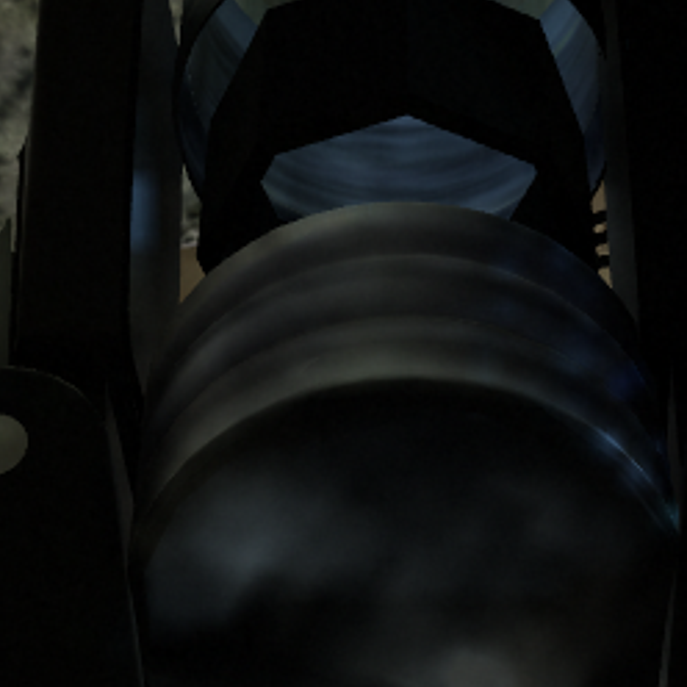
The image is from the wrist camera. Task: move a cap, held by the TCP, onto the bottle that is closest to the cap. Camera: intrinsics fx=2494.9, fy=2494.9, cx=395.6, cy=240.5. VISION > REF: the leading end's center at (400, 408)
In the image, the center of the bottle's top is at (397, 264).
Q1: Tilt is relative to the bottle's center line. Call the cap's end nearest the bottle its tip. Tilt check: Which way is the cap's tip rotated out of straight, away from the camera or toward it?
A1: The tip is rotated 2° away from the camera.
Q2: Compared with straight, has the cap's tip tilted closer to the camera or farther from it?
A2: Farther from the camera.
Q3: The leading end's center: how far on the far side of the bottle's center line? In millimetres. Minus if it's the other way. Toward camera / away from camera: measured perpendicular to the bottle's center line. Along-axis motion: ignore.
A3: 3.1
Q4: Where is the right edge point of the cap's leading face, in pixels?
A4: (654, 403)
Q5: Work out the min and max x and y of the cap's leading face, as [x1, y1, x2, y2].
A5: [145, 193, 653, 600]
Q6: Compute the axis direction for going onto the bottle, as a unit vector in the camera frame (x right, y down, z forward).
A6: [0.00, -0.59, 0.81]
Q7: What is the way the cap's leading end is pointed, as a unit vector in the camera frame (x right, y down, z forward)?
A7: [-0.02, -0.55, 0.83]
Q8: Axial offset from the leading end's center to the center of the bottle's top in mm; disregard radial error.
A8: 9.8 mm
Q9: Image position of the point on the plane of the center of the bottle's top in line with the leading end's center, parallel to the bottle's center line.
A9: (399, 305)
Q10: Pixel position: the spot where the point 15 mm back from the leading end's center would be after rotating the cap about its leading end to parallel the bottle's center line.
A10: (402, 588)
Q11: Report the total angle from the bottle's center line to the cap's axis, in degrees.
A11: 3°
